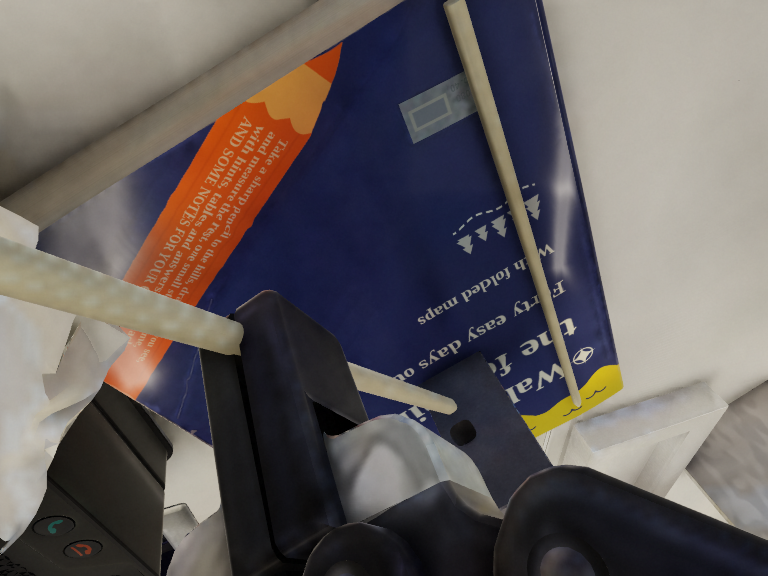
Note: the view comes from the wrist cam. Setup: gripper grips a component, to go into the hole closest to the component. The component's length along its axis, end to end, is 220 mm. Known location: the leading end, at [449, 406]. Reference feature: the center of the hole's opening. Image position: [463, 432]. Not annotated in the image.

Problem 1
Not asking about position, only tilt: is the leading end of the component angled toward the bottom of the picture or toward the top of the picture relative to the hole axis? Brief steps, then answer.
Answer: Leading end at [449, 406]
50 mm back along its center line: [408, 393]
If it were straight, that would be at [398, 331]
The difference has a component of 55.0 px toward the bottom of the picture
At about 2.77 px/mm, that's 55.0 / 2.77 = 19.9 mm
Its tail end leans asin(19.9 / 50) = 23° that way, so its leading end points toward the top of the picture
Answer: Up
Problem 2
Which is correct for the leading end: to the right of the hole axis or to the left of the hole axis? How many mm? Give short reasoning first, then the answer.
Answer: Leading end at [449, 406], hole at [463, 432]
Gap along the axis ≈ 20.2 mm
Pushed straight in, it lands at [465, 429]
Its miss has a component of 2.9 px to the right
Scale that way ≈ 2.41 px/mm
Offset = 2.9 / 2.41 = 1.2 mm
Answer: 1.2 mm right
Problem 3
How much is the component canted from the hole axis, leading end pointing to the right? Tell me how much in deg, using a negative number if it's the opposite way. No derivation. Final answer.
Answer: -1
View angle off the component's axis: 14°
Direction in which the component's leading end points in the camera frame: [0.36, 0.29, 0.89]
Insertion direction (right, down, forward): [0.41, 0.63, 0.66]
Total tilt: 23°
